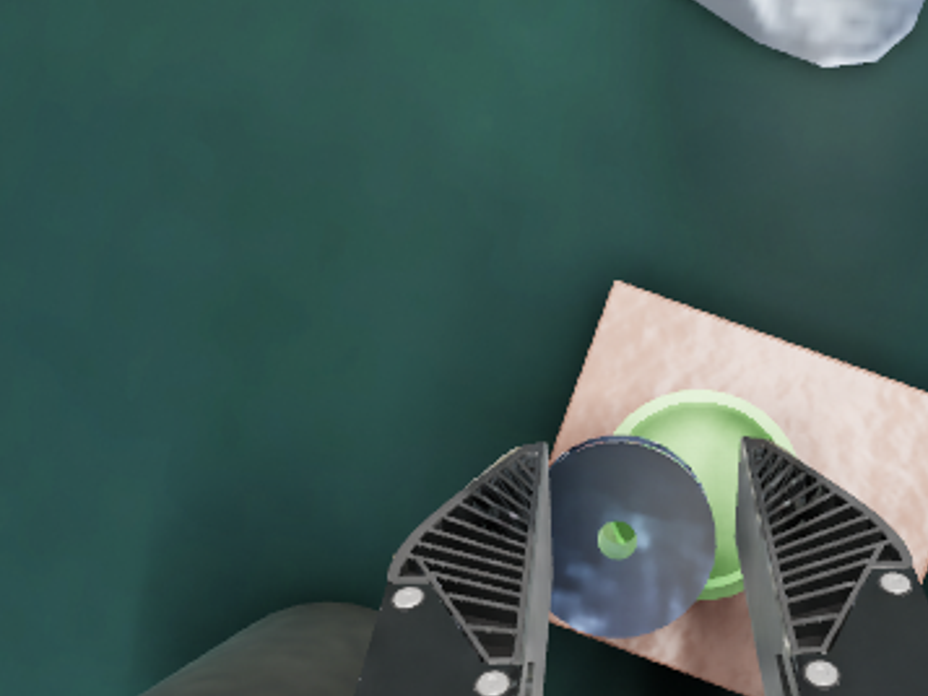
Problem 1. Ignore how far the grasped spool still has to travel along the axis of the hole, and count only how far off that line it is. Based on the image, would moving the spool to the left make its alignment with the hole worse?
Yes
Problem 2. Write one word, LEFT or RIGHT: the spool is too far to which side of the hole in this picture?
LEFT
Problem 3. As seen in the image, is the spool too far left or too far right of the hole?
Too far left
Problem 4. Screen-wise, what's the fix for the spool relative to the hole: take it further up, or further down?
Take it further up on the screen.
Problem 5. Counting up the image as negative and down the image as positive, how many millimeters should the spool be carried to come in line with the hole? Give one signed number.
-5 mm
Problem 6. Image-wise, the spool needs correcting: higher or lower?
Higher
